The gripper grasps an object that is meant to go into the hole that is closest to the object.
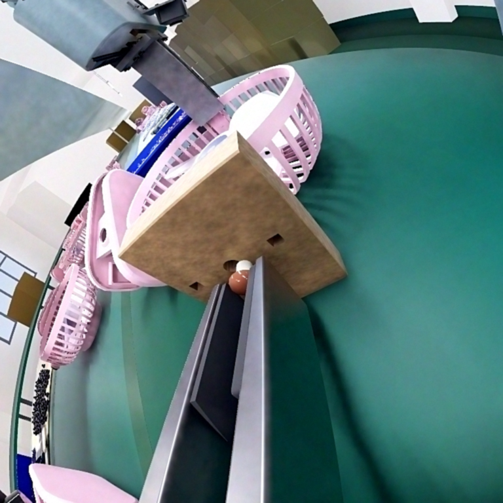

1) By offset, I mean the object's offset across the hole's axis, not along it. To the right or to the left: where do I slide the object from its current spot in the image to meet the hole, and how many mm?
To the left, 4.9 mm
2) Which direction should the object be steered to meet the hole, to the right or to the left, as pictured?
It should be steered to the left.
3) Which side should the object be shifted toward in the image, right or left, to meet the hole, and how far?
Left, 4.9 mm
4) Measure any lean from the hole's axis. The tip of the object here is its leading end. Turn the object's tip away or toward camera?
toward
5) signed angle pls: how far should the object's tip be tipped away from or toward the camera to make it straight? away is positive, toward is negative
-12°
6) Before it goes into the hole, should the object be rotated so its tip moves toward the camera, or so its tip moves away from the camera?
It should be rotated so its tip moves toward the camera.
